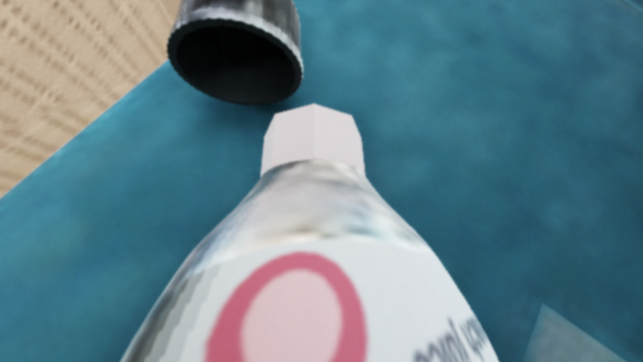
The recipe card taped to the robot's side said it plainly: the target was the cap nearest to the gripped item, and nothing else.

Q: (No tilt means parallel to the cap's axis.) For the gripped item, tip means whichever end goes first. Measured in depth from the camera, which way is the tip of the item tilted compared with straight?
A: Away from the camera
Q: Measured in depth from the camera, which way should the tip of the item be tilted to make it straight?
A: Toward the camera
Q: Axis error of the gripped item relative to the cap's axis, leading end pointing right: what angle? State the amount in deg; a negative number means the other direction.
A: 1
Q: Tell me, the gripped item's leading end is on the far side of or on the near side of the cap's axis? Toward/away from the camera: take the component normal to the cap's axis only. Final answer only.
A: Far side
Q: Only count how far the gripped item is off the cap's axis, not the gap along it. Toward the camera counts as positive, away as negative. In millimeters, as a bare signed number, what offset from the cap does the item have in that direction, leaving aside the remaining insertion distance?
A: -7
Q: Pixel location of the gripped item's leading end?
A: (313, 137)
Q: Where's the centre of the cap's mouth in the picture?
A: (239, 71)
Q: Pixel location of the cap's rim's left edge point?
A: (178, 64)
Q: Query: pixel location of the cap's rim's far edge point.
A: (245, 102)
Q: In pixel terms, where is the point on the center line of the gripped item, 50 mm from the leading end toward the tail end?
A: (315, 337)
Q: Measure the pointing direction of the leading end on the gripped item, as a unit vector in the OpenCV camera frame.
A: [-0.05, -0.89, 0.46]
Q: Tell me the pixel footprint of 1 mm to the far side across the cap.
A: 2.5
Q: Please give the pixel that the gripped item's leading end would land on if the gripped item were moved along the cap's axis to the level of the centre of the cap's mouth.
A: (313, 95)
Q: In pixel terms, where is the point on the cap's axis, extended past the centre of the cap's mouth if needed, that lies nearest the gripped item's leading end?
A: (235, 119)
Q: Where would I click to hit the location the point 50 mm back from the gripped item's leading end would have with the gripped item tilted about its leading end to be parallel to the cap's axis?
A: (315, 331)
